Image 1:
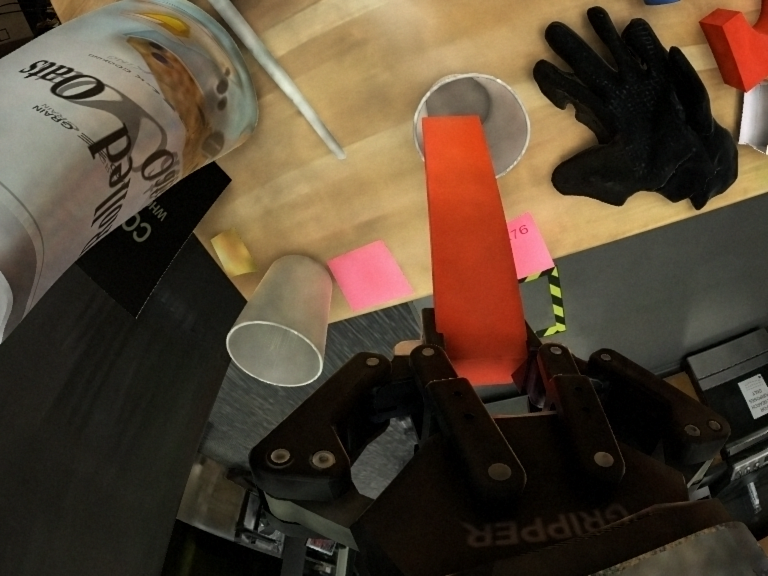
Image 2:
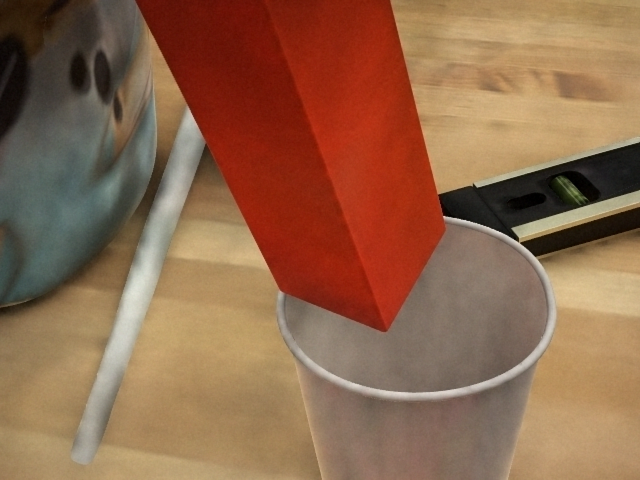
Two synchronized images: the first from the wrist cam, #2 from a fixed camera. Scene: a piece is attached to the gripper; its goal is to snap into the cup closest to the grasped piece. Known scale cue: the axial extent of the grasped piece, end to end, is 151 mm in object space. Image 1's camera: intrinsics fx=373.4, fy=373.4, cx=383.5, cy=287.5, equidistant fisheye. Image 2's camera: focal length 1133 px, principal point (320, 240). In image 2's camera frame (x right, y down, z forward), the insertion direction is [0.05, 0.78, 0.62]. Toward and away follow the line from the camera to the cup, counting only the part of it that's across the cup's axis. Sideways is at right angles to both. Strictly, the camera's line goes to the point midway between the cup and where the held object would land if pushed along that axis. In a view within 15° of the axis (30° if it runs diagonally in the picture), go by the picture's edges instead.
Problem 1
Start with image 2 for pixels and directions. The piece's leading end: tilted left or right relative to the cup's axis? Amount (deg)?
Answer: right, 9.8°
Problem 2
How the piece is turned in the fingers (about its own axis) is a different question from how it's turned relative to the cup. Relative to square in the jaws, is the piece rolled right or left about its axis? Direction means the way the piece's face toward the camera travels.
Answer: right
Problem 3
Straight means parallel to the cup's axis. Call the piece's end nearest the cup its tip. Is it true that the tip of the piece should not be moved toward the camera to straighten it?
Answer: No
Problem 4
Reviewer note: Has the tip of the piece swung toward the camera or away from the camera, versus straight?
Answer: The tip has swung 17.8° away from the camera.
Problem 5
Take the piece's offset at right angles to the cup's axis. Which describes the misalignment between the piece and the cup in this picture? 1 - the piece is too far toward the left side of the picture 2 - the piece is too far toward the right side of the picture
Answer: 1
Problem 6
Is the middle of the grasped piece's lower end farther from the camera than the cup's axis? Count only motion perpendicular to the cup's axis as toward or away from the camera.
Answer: yes
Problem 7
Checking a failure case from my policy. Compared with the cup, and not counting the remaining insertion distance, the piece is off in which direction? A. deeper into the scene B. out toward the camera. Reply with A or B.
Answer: A
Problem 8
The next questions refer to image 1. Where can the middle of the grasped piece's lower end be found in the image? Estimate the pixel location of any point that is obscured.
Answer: (450, 138)
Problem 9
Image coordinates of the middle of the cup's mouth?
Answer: (473, 131)
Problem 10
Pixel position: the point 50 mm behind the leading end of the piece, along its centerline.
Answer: (459, 193)
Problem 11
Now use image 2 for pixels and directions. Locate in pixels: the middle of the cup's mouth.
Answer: (415, 297)
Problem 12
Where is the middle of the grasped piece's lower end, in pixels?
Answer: (363, 260)
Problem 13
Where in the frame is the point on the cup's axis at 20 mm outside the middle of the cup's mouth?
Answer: (416, 241)
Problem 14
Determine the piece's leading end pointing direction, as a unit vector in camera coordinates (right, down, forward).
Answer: [0.23, 0.55, 0.81]
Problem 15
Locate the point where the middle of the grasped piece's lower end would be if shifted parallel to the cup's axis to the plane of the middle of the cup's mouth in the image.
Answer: (364, 282)
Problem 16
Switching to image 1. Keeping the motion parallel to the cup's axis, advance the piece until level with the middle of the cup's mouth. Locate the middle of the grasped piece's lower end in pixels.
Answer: (449, 135)
